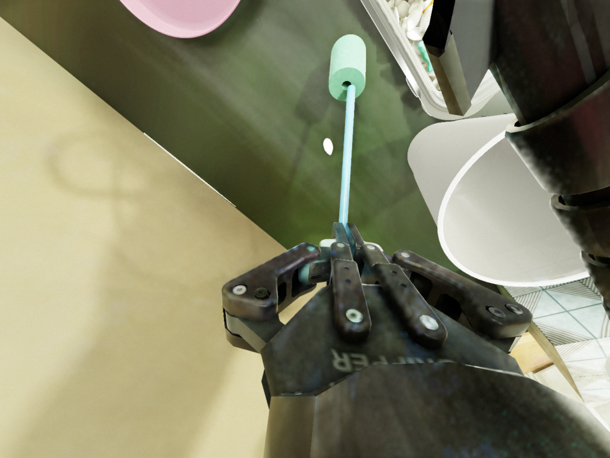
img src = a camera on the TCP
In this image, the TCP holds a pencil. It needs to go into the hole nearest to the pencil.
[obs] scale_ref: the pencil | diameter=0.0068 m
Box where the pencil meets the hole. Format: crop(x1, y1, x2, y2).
crop(300, 30, 400, 130)
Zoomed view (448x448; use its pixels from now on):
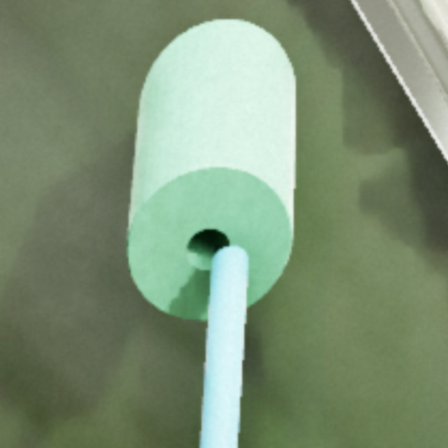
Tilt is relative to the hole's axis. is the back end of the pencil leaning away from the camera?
yes
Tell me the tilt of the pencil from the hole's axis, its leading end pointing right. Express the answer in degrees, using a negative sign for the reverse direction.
+1
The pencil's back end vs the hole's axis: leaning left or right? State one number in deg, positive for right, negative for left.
-1
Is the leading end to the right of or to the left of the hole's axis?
right
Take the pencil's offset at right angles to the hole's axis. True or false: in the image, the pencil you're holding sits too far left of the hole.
False
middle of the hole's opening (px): (208, 249)
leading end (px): (230, 256)
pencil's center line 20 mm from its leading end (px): (224, 355)
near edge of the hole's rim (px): (209, 228)
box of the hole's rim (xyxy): [185, 228, 230, 270]
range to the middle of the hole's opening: 22.2 cm
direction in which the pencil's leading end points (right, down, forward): [0.08, -0.99, 0.10]
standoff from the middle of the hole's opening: 2.1 mm
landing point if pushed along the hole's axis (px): (230, 248)
